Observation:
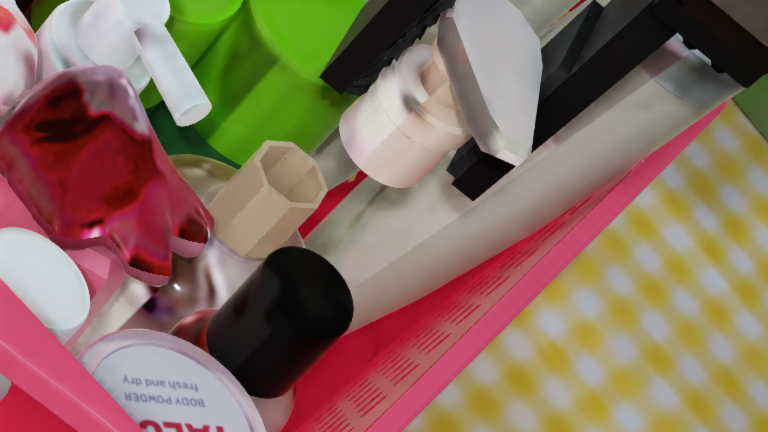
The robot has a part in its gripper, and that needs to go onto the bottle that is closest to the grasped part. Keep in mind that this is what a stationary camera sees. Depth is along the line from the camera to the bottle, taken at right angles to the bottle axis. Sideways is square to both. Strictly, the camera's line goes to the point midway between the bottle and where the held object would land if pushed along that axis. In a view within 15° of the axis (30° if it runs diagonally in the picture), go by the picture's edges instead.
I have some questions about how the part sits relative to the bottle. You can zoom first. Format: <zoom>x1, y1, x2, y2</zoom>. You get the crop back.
<zoom>130, 0, 490, 360</zoom>
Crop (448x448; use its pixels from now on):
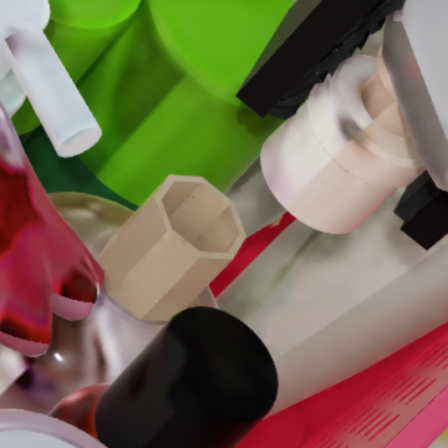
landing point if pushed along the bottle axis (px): [265, 231]
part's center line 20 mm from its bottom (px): [373, 118]
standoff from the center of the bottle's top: 0.0169 m
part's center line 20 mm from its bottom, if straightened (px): [374, 119]

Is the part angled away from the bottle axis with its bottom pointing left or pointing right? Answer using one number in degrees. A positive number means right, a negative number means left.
0

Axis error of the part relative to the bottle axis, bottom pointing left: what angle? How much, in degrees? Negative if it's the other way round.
0

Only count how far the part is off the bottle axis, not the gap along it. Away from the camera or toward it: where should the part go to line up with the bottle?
Toward it

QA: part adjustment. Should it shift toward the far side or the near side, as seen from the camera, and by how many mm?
Near side, 10.0 mm
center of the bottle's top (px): [200, 217]

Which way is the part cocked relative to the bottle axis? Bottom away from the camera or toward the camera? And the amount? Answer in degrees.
0 deg
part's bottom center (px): [314, 181]
